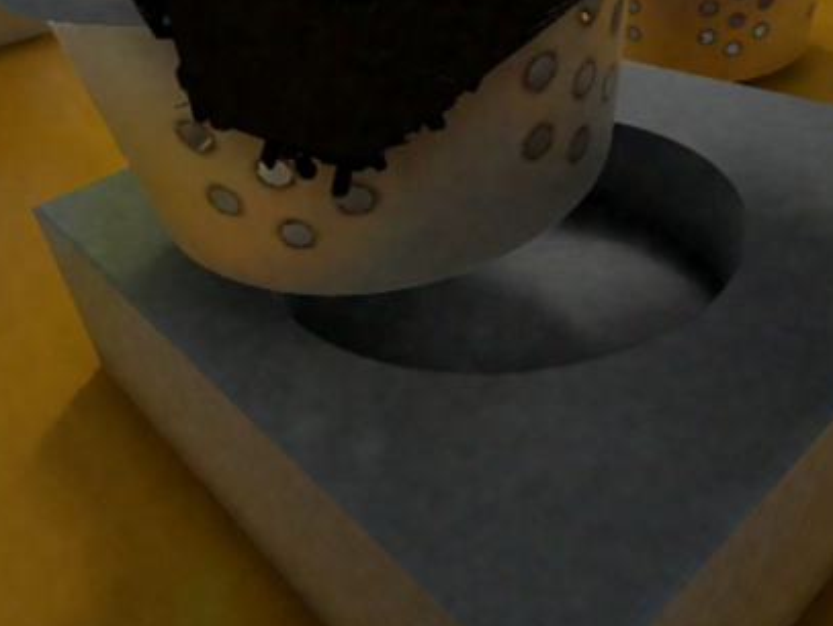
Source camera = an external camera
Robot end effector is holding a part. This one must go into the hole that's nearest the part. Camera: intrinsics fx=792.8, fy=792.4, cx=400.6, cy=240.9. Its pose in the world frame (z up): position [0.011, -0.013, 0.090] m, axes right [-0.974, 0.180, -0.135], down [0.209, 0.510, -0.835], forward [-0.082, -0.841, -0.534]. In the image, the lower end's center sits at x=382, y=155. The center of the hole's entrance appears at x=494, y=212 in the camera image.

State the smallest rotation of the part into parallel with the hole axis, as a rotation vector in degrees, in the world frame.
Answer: [4, -2, 0]
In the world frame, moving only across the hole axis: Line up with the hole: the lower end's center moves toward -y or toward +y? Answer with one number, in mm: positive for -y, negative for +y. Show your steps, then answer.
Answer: Move to the right ≈ 14.1 mm, along [-0.99, 0.16, 0.00]
Move away from the viewer ≈ -4.2 mm, along [-0.16, -0.99, 0.00]
y: 14.1 × 0.16 + -4.2 × -0.99 = 6.4 mm
So: -6.4
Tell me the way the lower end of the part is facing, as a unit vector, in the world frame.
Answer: [-0.03, -0.08, -1.00]
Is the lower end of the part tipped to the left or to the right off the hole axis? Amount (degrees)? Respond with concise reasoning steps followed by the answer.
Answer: Lower end at x=382, y=155
10 mm back along its center line: x=369, y=89
If it were straight, that would be at x=370, y=86
The difference has a component of 1.5 px to the left
At about 7.8 px/mm, that's 1.5 / 7.8 = 0.2 mm
Its top leans asin(0.2 / 10) = 1° that way, so its lower end points to the right
So: Right, 1°
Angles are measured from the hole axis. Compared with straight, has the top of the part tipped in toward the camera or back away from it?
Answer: It has tipped 5 degrees in toward the camera.
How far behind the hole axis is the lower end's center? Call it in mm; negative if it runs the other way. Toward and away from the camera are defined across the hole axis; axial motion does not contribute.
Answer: 4.2
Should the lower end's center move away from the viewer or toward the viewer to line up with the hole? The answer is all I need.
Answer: Toward
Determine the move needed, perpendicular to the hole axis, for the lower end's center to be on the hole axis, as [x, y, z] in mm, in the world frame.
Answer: [-13.2, 6.4, 0.0]
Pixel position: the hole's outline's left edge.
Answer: x=264, y=241
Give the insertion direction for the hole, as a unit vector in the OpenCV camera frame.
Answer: [0.13, 0.83, 0.53]
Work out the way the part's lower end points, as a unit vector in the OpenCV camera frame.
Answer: [0.15, 0.79, 0.60]
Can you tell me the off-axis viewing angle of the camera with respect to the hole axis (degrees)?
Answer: 59°
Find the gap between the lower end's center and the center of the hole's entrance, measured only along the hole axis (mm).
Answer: 8.6 mm
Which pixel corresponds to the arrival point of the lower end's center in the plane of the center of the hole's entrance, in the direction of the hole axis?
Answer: x=391, y=210
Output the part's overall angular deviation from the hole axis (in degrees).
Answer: 5°
